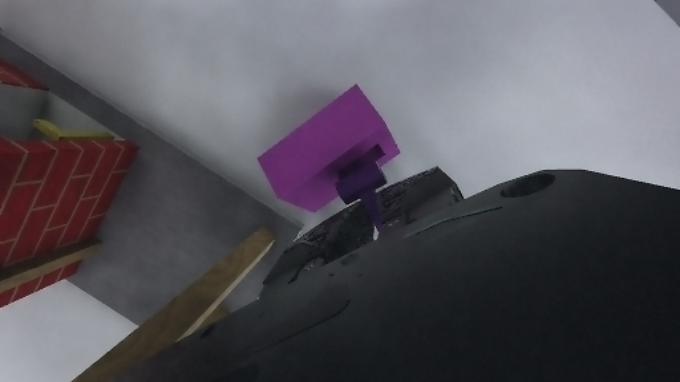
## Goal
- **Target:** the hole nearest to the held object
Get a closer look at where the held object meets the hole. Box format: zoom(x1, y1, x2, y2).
zoom(280, 120, 420, 260)
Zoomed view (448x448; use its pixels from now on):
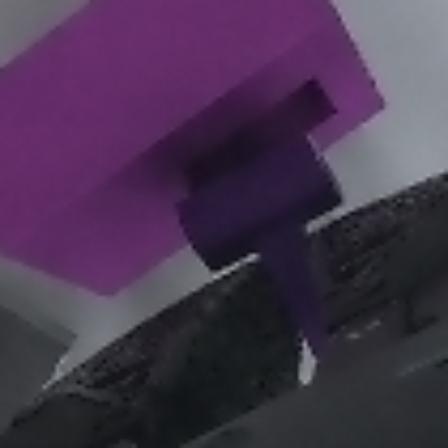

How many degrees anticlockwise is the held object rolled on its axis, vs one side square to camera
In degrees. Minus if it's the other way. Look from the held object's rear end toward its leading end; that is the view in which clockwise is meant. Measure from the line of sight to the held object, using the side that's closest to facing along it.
8

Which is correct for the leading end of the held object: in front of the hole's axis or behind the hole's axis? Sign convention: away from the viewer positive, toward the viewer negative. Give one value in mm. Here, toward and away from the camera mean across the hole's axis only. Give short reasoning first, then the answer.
Leading end at (241, 168), hole at (256, 144)
Gap along the axis ≈ 4.9 mm
Pushed straight in, it lands at (226, 144)
Its miss has a component of 16.3 px toward the viewer
Scale that way ≈ 2.44 px/mm
Offset = 16.3 / 2.44 = 6.7 mm
So: -6.7

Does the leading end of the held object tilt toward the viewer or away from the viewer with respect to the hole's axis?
toward

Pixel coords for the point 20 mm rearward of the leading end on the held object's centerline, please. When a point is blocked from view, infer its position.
(301, 276)

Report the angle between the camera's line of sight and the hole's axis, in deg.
67°

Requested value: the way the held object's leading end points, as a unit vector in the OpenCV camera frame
[-0.48, -0.87, 0.06]

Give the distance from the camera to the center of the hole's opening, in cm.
18.3 cm
